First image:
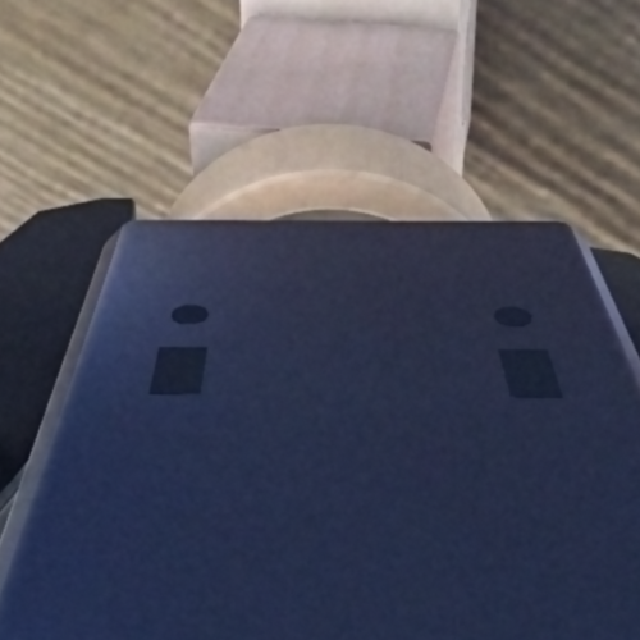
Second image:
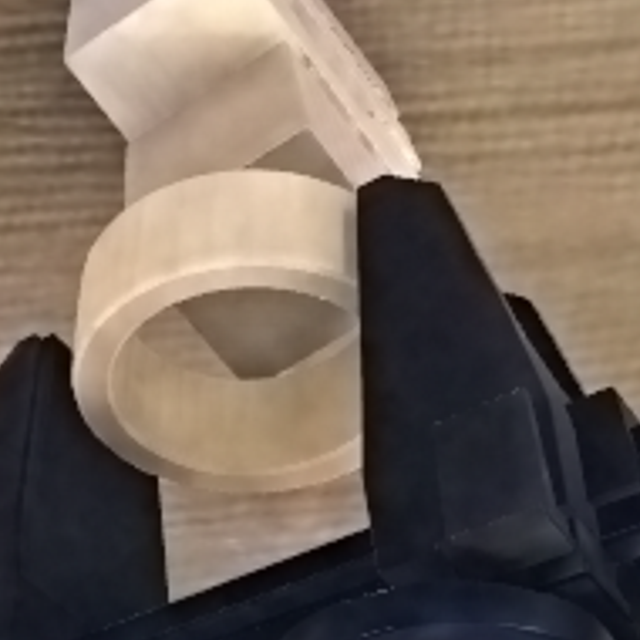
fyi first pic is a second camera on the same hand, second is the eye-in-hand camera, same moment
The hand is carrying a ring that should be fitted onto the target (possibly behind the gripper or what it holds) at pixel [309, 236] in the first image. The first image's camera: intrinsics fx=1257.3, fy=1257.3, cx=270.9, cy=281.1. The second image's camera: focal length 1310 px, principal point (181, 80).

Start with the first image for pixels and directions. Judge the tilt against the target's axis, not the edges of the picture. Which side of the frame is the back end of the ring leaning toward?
Right
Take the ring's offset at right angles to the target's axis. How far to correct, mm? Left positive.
4.0 mm
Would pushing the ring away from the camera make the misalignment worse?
Yes
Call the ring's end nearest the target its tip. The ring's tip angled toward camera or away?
away
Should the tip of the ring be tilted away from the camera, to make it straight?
No
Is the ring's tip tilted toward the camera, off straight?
No.
